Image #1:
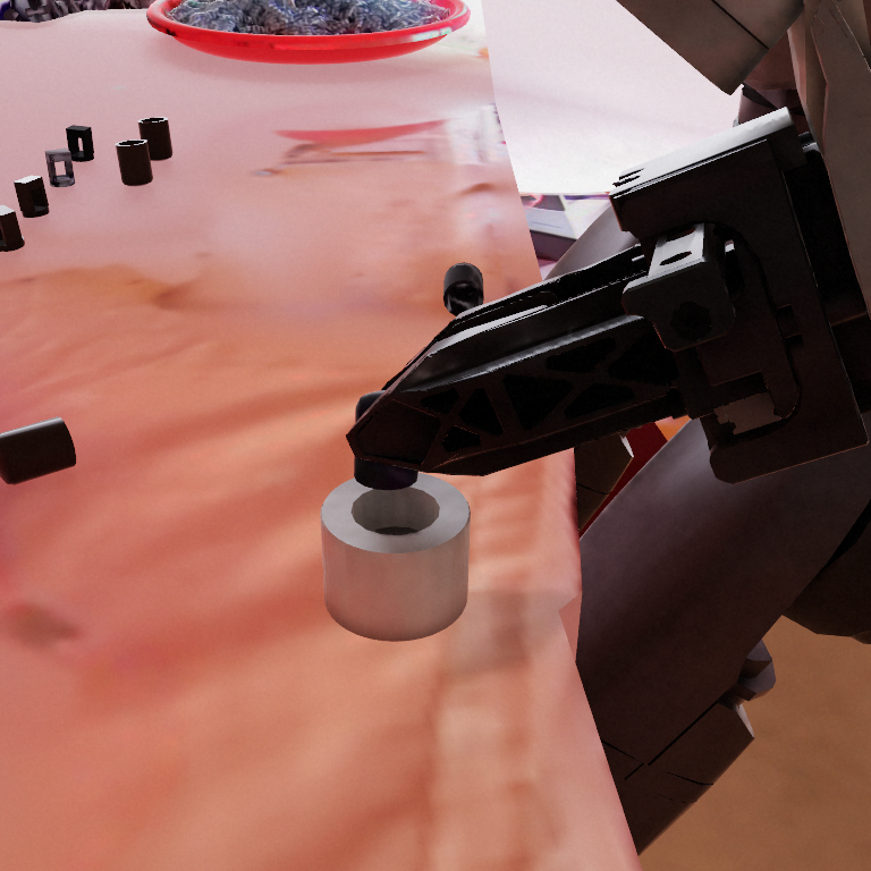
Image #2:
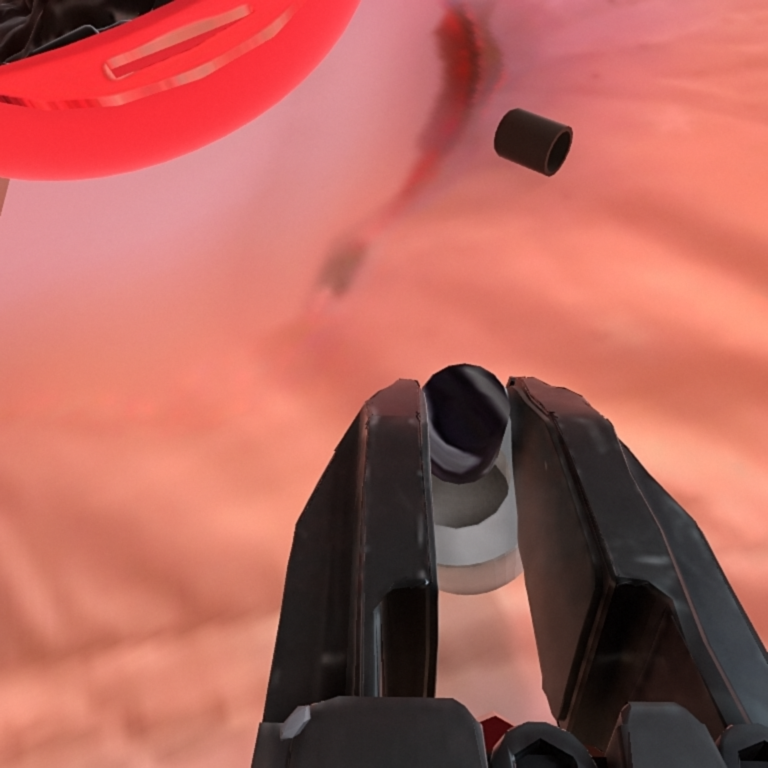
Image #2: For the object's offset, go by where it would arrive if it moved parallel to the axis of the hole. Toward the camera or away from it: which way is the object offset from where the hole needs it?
Away
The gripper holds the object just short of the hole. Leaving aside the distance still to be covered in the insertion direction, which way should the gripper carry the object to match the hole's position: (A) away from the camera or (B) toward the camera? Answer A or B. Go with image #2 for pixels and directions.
B
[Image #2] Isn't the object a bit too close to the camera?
No
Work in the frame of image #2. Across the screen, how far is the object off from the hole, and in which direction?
1.5 mm to the right
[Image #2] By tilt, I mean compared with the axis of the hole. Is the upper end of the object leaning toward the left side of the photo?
No
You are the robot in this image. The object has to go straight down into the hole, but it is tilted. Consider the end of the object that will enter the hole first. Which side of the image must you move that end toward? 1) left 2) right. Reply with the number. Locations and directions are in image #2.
2
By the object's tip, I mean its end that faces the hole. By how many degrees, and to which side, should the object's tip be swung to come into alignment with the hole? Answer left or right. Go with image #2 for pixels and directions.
7 degrees, right
